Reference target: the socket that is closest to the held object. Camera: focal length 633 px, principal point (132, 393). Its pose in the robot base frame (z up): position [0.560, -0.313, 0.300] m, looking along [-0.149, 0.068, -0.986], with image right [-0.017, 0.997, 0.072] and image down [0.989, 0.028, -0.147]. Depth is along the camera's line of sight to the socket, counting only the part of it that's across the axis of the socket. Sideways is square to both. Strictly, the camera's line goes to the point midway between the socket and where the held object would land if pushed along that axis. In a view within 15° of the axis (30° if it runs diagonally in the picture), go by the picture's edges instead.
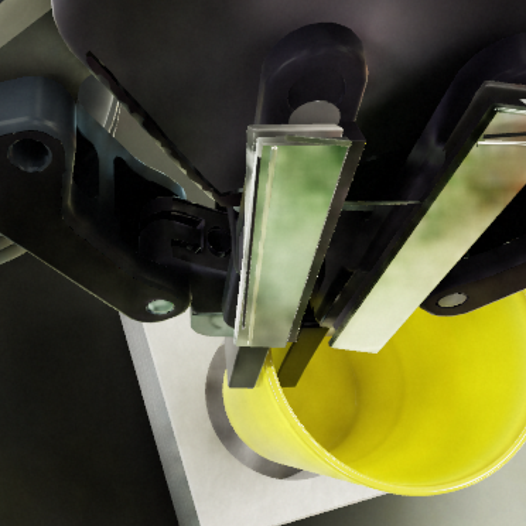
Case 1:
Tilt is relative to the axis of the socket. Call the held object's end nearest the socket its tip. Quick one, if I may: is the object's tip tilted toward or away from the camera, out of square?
Toward
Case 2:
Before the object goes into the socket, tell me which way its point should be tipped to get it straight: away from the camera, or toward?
Away
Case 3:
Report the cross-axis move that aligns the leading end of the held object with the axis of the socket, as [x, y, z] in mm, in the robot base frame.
[-0.2, 0.0, 0.0]
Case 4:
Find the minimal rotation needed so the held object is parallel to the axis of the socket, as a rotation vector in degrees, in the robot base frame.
[3, 1, 0]
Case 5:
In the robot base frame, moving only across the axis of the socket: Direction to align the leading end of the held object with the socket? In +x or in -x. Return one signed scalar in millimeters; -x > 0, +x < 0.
0.2
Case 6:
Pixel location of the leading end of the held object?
(291, 393)
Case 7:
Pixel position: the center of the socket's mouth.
(289, 394)
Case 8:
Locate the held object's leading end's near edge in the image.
(229, 422)
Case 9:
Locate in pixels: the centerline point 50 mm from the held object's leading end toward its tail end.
(351, 367)
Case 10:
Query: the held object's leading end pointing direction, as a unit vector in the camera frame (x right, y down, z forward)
[-0.12, 0.17, 0.98]
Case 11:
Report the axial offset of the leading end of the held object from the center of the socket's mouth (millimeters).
2.0 mm
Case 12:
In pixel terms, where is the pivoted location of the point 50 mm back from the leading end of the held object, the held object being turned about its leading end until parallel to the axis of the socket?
(343, 369)
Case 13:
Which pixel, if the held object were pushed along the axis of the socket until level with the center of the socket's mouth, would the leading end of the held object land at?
(290, 394)
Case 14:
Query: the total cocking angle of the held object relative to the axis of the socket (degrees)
2.9 degrees
